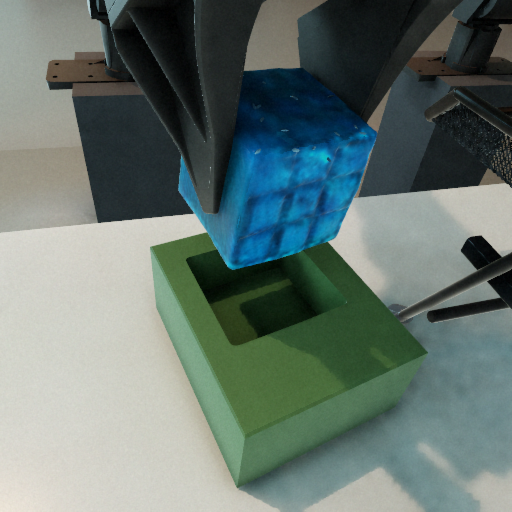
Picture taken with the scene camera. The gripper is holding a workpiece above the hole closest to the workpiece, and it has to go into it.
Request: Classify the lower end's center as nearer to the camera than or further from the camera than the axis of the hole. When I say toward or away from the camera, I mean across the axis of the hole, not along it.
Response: further

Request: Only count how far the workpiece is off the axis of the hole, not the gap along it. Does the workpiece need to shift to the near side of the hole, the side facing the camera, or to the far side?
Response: near

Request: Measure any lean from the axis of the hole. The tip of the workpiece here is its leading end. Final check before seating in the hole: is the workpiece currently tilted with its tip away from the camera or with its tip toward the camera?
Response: It is tilted with its tip 4° away from the camera.

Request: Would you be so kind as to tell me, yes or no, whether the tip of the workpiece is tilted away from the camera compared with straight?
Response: Yes

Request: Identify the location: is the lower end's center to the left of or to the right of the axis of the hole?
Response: left

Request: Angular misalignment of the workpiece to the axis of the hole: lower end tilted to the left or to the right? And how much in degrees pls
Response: left, 6°

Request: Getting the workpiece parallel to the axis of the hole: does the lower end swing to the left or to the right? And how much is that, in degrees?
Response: right, 6°

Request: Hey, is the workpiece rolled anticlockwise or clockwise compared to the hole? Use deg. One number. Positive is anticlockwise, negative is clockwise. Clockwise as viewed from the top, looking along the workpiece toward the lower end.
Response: 3

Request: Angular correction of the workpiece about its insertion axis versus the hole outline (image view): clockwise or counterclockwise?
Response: clockwise

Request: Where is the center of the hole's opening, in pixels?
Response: (264, 280)

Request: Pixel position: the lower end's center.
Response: (257, 214)

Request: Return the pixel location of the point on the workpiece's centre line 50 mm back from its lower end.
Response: (279, 126)

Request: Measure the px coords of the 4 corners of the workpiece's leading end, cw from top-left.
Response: (176, 189), (277, 168), (338, 239), (230, 274)

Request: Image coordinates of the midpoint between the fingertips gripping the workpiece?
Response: (273, 198)

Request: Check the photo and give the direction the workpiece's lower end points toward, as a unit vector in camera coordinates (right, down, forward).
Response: [-0.18, 0.66, 0.73]

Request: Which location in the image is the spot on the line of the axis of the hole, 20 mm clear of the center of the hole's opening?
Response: (268, 253)

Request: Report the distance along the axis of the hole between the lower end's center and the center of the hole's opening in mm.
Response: 35.5 mm

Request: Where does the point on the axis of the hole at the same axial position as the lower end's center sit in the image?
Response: (271, 229)

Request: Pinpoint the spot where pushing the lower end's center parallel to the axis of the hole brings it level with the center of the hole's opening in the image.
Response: (251, 265)

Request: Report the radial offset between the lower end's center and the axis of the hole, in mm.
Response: 12.9 mm
